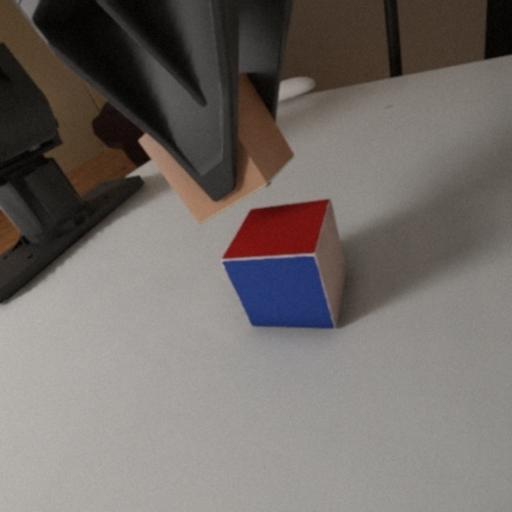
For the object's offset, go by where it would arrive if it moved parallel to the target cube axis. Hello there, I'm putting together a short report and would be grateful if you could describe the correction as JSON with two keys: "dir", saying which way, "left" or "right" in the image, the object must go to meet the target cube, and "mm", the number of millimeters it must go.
{"dir": "right", "mm": 5.9}
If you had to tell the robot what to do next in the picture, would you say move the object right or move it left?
I'd say move it right.
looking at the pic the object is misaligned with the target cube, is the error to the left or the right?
to the left
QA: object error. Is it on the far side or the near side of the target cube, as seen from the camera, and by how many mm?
Far side, 16.1 mm
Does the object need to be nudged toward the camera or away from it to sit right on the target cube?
Toward it
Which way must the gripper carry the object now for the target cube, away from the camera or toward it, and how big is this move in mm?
Toward the camera, 16.1 mm.
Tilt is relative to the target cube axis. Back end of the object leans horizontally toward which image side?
Left
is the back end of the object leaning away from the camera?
yes
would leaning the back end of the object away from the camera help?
no
